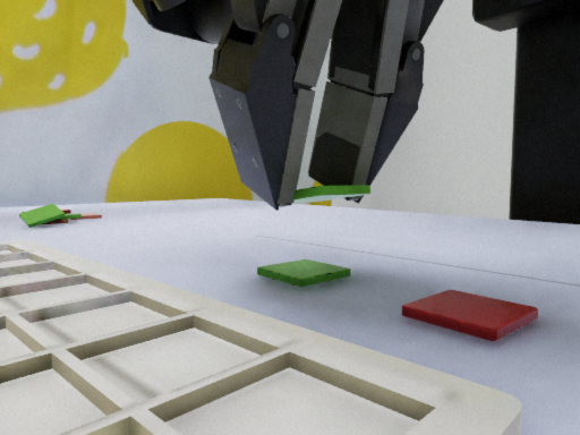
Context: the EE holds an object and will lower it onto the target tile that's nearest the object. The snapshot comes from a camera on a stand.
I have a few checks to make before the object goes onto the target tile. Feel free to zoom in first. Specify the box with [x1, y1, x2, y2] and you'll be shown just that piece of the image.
[250, 150, 480, 380]
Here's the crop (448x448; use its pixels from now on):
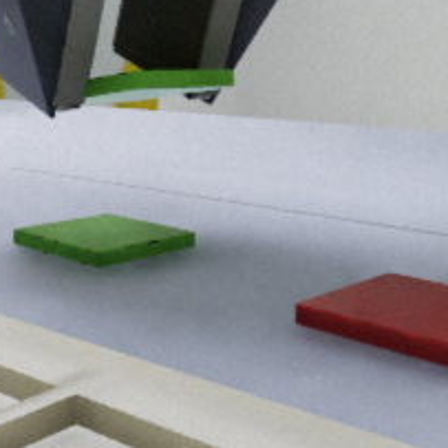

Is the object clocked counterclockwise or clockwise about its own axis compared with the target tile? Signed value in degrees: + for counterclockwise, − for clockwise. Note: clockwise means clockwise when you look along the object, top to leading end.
3

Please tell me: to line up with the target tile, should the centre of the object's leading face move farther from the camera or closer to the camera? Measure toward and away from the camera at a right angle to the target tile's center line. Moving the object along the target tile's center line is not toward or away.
Farther

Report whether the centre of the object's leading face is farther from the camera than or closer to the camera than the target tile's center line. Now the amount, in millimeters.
Closer, 12.7 mm

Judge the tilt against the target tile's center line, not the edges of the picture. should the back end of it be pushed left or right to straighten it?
right

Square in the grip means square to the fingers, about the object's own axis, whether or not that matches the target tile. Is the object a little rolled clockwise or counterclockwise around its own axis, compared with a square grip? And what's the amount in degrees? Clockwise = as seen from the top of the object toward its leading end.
Counterclockwise, 10°

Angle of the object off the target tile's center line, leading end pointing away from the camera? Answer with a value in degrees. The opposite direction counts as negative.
-7

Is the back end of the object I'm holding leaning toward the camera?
No.
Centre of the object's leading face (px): (134, 96)
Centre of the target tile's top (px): (103, 230)
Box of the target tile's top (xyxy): [10, 212, 198, 252]
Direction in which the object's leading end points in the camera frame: [0.10, 1.00, -0.02]
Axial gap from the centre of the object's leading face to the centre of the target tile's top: 26.9 mm
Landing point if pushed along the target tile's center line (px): (133, 245)
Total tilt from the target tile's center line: 9°
